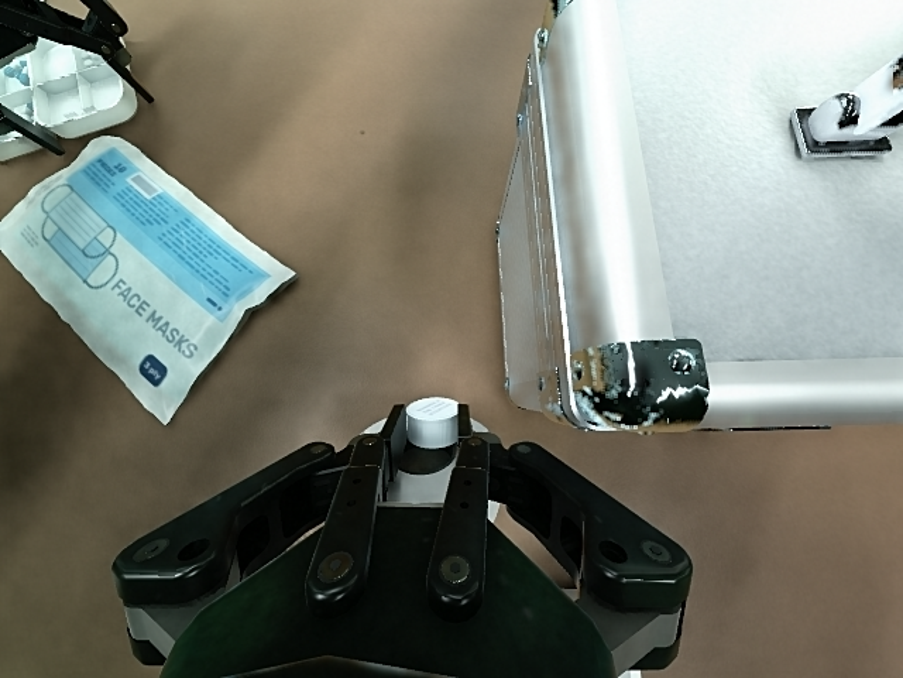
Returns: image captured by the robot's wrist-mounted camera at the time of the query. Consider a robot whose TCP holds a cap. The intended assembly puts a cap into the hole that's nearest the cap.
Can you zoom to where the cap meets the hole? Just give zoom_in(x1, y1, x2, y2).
zoom_in(370, 370, 520, 520)
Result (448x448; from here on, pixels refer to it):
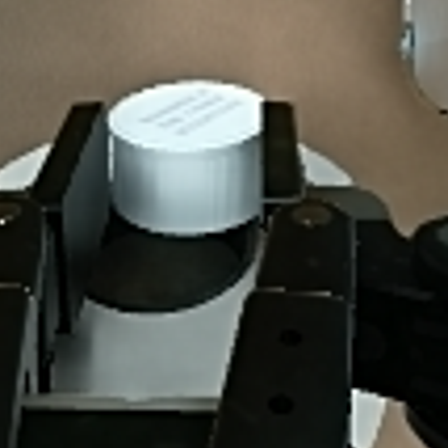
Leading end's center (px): x=193, y=190
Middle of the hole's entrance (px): x=159, y=241
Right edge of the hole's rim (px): x=246, y=235
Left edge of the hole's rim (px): x=71, y=247
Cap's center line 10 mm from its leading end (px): x=191, y=140
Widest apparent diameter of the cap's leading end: 160 px
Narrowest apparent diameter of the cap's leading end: 79 px
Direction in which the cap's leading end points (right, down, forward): [0.02, 0.99, 0.17]
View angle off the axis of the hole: 52°
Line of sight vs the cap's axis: 62°
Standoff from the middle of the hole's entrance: 9.0 mm
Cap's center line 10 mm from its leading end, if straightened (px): x=192, y=143
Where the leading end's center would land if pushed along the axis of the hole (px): x=194, y=231
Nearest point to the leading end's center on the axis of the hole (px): x=158, y=200

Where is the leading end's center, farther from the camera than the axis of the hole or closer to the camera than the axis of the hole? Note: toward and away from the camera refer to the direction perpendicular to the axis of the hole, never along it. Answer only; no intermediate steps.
Farther

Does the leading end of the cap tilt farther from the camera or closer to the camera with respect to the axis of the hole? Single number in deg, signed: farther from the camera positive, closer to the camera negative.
-8

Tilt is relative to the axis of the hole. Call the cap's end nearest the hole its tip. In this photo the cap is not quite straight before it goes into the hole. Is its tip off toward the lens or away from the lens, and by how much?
Toward the lens, 8°
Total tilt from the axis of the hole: 8°
